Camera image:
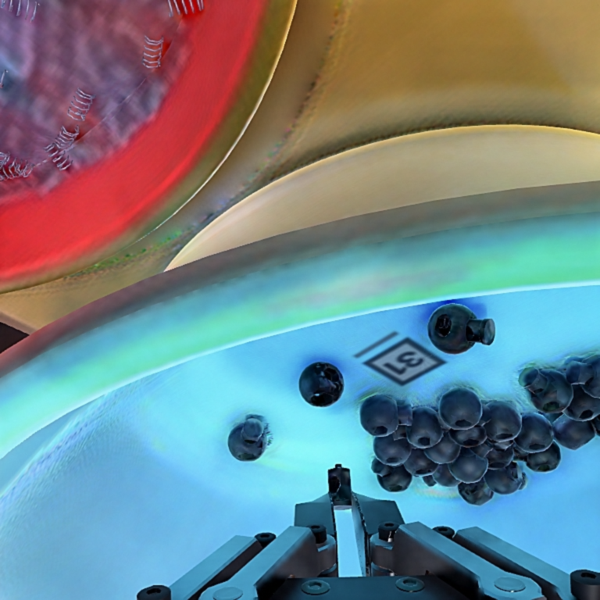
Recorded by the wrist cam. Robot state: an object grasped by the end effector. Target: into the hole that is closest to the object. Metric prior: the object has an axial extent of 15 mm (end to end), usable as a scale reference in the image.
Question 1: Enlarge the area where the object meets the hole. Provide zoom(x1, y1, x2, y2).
zoom(240, 370, 420, 550)
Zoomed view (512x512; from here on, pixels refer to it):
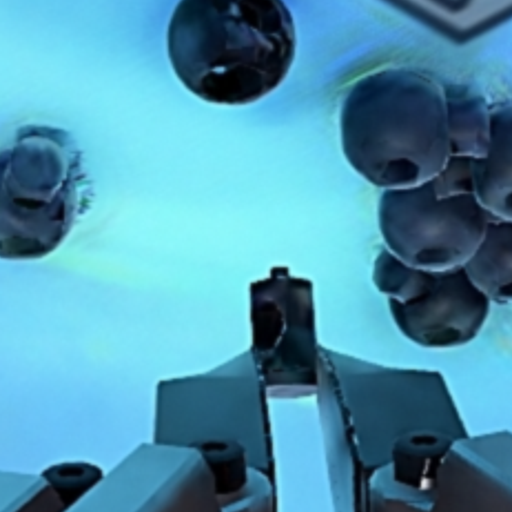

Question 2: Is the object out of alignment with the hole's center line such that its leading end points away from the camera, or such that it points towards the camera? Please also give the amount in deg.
12° towards

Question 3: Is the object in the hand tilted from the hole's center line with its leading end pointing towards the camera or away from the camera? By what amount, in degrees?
12° towards

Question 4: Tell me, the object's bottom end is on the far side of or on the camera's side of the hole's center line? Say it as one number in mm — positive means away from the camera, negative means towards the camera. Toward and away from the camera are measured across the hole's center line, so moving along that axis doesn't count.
4

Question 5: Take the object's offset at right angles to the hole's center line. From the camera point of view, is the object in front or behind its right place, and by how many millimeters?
Behind, 4 mm
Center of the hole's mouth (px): (233, 83)
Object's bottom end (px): (279, 268)
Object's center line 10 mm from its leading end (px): (284, 347)
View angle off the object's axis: 76°
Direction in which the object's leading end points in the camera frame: [-0.03, -0.87, 0.49]
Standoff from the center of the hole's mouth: 26 mm
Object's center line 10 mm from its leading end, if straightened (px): (284, 342)
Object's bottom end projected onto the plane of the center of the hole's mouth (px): (267, 95)
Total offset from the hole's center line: 6 mm
